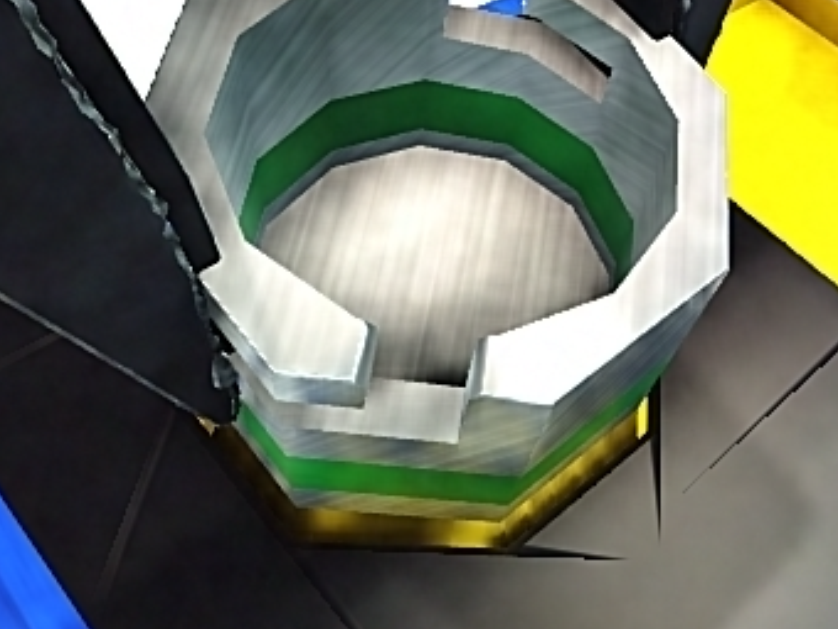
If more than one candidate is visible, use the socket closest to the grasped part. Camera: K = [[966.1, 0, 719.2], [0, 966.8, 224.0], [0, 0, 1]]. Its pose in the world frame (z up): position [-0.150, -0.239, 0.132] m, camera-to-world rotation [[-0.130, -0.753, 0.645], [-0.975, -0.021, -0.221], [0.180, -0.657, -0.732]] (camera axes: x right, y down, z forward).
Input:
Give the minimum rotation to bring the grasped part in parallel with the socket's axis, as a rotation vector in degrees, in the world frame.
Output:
[-6, 10, 0]
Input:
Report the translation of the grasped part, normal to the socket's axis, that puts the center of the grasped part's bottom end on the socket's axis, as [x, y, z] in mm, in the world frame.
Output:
[0.1, -0.3, 0.0]
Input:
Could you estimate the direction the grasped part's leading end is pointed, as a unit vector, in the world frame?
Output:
[0.18, 0.11, -0.98]
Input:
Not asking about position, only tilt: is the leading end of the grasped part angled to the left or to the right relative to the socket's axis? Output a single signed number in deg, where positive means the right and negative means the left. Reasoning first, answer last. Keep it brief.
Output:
Leading end at (436, 305)
30 mm back along its center line: (463, 126)
If it were straight, that would be at (423, 70)
The difference has a component of 36.1 px to the right
At about 13.8 px/mm, that's 36.1 / 13.8 = 2.6 mm
Its top leans asin(2.6 / 30) = 5° that way, so its leading end points to the left
So: -5
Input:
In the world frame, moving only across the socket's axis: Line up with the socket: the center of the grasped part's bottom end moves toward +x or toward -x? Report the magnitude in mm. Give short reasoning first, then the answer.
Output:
Move to the right ≈ 0.3 mm, along [0.10, -1.00, 0.00]
Move away from the viewer ≈ 0.0 mm, along [1.00, 0.10, 0.00]
x: 0.3 × 0.1 + 0.0 × 1.0 = 0.0 mm
So: 0.0 mm
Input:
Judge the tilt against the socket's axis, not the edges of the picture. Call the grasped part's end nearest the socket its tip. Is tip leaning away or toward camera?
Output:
away
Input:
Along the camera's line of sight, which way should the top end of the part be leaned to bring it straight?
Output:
Away from the camera
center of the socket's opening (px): (441, 333)
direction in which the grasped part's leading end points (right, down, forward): [-0.30, 0.51, 0.81]
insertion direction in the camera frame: [-0.18, 0.66, 0.73]
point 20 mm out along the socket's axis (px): (434, 202)
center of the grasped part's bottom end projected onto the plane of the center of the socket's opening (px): (438, 334)
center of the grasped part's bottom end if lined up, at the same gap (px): (439, 304)
